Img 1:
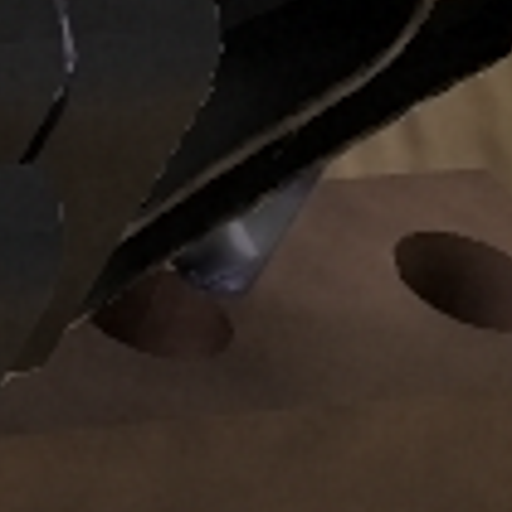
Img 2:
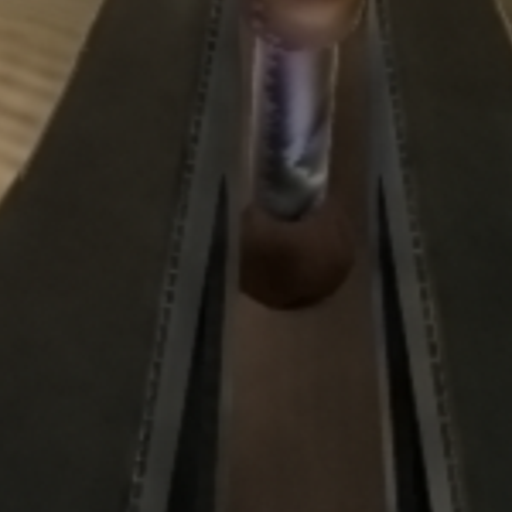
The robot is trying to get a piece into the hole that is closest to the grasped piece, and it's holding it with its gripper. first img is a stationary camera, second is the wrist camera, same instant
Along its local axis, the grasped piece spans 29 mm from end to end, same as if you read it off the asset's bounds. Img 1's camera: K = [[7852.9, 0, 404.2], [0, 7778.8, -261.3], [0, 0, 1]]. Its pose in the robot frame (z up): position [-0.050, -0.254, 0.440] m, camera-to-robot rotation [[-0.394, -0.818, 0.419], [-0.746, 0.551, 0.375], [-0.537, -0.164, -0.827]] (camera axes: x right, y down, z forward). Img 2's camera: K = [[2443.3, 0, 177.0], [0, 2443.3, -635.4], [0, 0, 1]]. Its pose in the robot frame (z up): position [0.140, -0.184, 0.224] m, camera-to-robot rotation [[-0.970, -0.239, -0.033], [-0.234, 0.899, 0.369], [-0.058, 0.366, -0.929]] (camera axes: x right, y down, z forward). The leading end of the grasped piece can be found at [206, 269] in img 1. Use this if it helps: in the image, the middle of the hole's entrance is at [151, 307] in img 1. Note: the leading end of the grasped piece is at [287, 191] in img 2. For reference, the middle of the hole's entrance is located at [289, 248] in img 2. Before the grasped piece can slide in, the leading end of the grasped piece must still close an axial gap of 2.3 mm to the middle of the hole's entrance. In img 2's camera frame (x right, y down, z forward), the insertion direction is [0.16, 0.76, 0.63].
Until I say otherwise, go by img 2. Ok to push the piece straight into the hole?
No. Swing the piece's back end 9.0 degrees left and 2.4 degrees farther from the camera, pivoting on its leading end. Move the piece 3.0 mm closer to the camera. Then slide it straight in.
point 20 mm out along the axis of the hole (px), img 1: [272, 15]
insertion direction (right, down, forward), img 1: [-0.34, 0.83, 0.44]
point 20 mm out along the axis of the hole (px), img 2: [249, 88]
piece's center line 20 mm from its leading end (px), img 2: [295, 29]
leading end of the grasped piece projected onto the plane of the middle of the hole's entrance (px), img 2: [291, 208]
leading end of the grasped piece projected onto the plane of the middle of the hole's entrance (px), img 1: [193, 301]
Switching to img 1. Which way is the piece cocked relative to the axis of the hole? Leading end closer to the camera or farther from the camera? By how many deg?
farther, 6.0 degrees
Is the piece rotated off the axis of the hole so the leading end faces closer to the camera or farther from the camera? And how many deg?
farther, 6.0 degrees
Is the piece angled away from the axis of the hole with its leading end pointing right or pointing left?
left
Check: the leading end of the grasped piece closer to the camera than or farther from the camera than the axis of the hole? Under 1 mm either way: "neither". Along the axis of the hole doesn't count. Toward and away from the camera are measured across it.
farther
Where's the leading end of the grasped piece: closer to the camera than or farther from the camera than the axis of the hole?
farther
